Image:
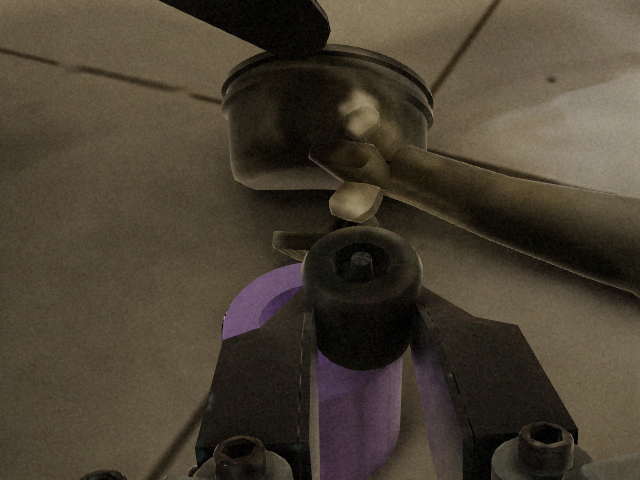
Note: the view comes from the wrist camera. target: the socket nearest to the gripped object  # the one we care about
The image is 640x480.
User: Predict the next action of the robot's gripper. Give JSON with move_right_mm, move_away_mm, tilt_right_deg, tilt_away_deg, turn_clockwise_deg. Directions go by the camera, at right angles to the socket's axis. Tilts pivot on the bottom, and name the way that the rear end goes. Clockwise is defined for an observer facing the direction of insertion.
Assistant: {"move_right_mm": -9.8, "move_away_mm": 15.7, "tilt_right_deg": 0, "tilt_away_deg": 0, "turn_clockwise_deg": 0}
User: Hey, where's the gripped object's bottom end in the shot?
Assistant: (362, 336)
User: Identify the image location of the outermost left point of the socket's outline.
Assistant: (257, 326)
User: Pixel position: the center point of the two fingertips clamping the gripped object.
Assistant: (359, 298)
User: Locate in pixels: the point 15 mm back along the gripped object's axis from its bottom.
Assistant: (361, 278)
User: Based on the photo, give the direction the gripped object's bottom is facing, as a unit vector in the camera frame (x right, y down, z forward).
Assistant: [0.05, 0.75, 0.66]
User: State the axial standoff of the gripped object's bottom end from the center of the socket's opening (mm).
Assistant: 13.4
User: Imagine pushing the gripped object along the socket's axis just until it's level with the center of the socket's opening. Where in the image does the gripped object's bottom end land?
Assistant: (363, 381)
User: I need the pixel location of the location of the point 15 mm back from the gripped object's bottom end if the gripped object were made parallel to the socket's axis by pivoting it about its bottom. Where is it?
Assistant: (361, 279)
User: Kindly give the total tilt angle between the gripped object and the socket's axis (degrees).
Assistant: 0.5
